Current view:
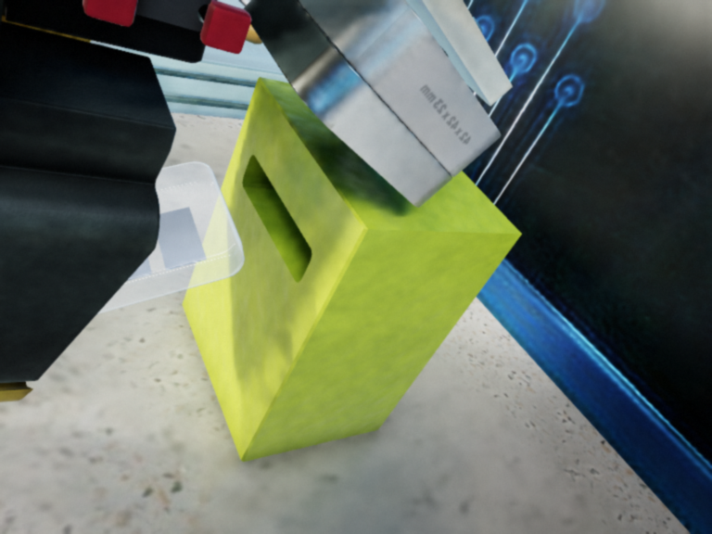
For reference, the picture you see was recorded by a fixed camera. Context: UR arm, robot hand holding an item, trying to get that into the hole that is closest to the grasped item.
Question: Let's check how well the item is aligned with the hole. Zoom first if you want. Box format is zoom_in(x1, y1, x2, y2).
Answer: zoom_in(200, 130, 420, 350)
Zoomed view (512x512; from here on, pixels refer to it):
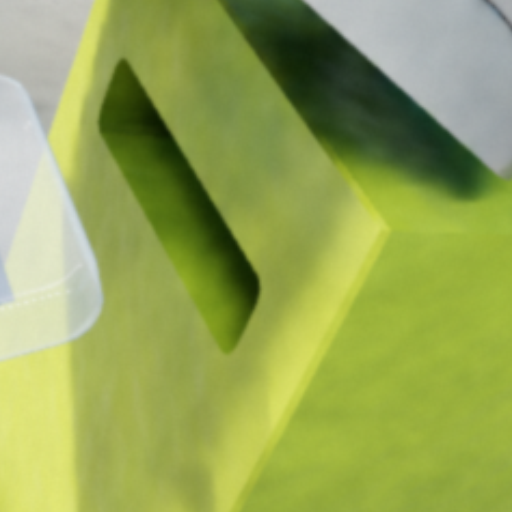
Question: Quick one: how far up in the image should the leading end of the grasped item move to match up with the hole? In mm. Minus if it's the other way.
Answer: -0.5
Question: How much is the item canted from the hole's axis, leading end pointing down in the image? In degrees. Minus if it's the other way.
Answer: -17
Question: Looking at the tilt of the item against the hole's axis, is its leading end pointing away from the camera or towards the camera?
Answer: Towards
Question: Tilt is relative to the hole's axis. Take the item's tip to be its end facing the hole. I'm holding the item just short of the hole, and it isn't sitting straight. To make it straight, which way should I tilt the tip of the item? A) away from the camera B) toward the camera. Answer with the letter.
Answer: A
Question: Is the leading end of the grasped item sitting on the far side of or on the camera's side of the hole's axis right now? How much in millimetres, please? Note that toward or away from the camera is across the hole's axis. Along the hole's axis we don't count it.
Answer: 0.1 mm to the far side
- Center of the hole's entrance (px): [171, 197]
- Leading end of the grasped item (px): [64, 188]
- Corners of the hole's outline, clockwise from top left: [121, 50], [265, 287], [228, 363], [94, 124]
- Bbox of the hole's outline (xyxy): [94, 50, 265, 363]
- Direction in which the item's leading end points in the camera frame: [0.92, -0.27, 0.28]
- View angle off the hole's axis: 61°
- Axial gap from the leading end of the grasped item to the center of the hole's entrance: 12.2 mm
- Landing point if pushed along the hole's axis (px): [170, 192]
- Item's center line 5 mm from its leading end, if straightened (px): [17, 185]
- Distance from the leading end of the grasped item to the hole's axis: 0.5 mm
